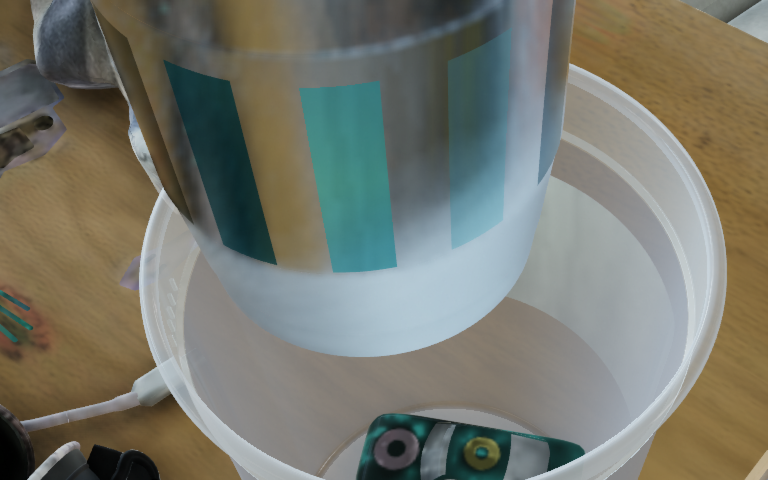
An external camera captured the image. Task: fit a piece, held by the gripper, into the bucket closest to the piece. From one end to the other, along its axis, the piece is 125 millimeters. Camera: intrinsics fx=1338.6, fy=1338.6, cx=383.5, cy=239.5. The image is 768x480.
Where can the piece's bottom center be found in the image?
(370, 225)
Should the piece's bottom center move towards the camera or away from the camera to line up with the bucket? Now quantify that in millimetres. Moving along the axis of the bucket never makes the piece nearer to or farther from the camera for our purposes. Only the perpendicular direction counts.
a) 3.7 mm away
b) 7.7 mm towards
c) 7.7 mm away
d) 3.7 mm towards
d
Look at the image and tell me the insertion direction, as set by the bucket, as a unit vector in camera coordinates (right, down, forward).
[0.07, 0.60, 0.80]
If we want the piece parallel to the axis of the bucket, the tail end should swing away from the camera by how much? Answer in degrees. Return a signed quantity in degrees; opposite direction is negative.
-1
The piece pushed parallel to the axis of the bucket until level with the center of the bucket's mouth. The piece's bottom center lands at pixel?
(371, 231)
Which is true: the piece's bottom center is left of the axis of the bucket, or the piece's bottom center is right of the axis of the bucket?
Left
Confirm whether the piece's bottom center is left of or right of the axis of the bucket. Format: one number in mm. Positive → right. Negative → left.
-11.1
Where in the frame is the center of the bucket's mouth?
(428, 241)
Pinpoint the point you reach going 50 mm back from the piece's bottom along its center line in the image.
(349, 42)
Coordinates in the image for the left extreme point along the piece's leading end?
(210, 240)
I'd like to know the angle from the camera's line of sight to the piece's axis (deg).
39°
